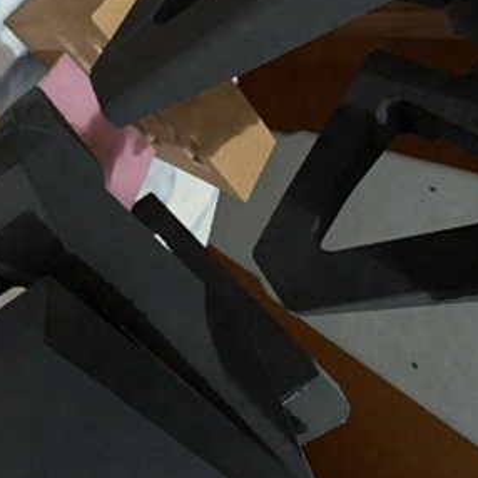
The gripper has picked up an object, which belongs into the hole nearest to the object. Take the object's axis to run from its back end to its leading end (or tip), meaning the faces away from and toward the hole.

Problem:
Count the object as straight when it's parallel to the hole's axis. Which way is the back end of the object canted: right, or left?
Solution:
It's canted right.
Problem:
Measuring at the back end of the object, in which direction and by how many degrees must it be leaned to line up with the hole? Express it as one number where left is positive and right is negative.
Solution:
+6.1°
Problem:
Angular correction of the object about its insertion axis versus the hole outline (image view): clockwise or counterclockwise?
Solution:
clockwise
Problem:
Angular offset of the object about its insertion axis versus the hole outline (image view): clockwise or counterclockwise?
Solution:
counterclockwise
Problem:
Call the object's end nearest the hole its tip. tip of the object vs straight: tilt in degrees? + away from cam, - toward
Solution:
+13.7°
